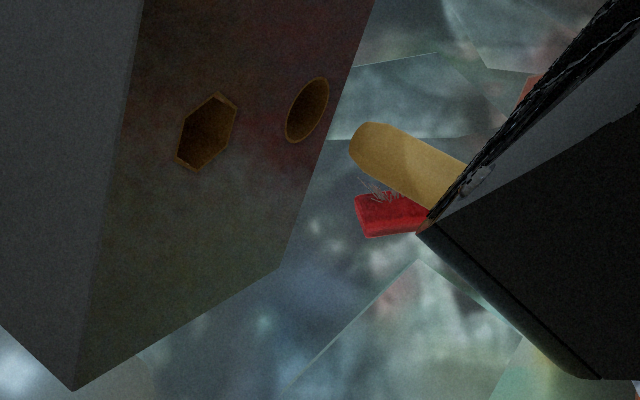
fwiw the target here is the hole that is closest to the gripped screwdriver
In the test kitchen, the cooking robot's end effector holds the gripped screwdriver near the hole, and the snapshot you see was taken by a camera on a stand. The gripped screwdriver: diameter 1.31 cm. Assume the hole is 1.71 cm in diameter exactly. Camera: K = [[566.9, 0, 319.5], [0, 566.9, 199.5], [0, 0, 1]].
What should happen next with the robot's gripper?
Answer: Tilt the gripped screwdriver's tail end 7.3° away from the viewer, pivoting on its leading end. Then push it straight in.
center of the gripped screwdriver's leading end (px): [361, 139]
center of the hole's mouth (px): [307, 110]
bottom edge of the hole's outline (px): [291, 140]
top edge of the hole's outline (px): [323, 80]
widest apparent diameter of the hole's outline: 67 px
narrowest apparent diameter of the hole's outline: 30 px
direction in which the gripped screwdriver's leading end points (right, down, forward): [-0.75, -0.48, 0.47]
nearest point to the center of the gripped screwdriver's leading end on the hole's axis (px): [361, 140]
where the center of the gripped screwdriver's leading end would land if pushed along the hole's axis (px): [307, 110]
